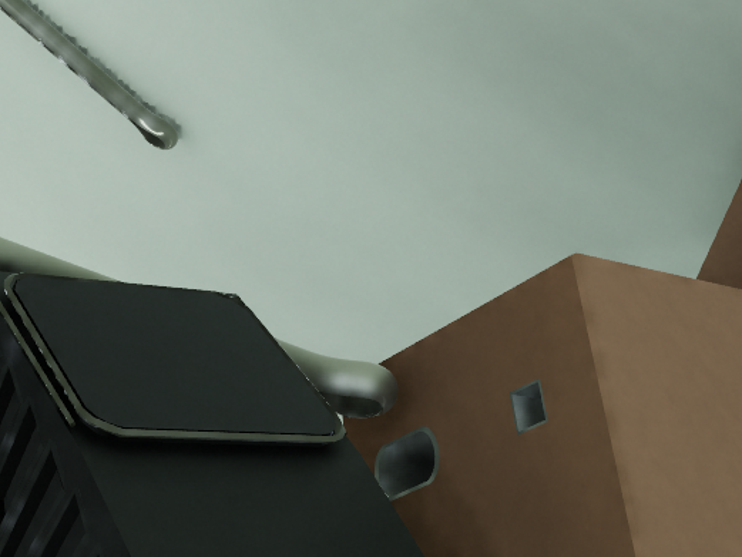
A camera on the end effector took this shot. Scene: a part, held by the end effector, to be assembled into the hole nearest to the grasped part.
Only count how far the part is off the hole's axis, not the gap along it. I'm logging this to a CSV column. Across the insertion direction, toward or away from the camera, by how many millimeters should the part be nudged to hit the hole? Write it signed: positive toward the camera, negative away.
1
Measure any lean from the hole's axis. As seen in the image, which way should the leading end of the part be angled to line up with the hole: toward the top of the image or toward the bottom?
top
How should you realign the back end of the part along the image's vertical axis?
Tilt it down
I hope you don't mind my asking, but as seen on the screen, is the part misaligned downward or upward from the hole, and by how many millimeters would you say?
Upward, 6 mm
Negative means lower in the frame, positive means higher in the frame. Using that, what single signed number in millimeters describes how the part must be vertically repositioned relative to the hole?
-6 mm
